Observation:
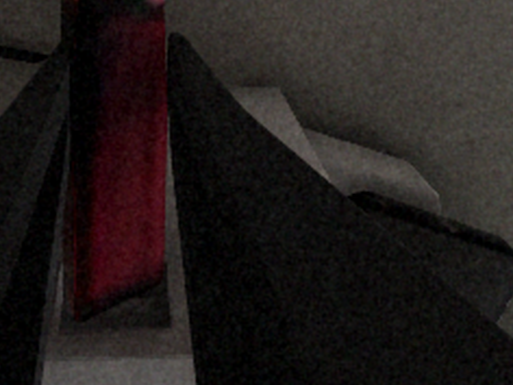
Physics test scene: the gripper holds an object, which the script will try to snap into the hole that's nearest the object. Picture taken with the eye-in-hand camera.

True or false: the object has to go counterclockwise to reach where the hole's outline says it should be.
False.
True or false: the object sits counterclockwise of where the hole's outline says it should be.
True.
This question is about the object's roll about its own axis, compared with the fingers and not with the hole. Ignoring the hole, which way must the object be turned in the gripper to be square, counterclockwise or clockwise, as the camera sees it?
It must be turned clockwise in the gripper.
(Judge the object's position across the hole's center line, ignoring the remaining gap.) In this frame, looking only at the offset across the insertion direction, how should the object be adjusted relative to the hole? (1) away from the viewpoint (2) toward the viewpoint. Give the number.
1
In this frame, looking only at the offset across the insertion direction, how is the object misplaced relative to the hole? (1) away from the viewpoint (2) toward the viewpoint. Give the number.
2
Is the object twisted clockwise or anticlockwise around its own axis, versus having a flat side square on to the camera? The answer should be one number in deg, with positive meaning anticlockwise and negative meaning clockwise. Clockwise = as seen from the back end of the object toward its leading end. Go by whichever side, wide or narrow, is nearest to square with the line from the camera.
22
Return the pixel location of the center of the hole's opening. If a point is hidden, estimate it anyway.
(114, 293)
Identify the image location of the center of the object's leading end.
(113, 285)
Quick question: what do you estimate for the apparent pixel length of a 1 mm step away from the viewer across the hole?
4.3
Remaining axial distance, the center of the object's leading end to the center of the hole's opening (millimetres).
4.6 mm
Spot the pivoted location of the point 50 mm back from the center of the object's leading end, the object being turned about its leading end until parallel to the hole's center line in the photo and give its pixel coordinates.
(108, 94)
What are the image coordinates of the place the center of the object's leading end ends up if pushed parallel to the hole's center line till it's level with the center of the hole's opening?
(113, 302)
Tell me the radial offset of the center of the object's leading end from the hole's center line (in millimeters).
2.0 mm
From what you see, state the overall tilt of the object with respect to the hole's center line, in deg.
0 deg
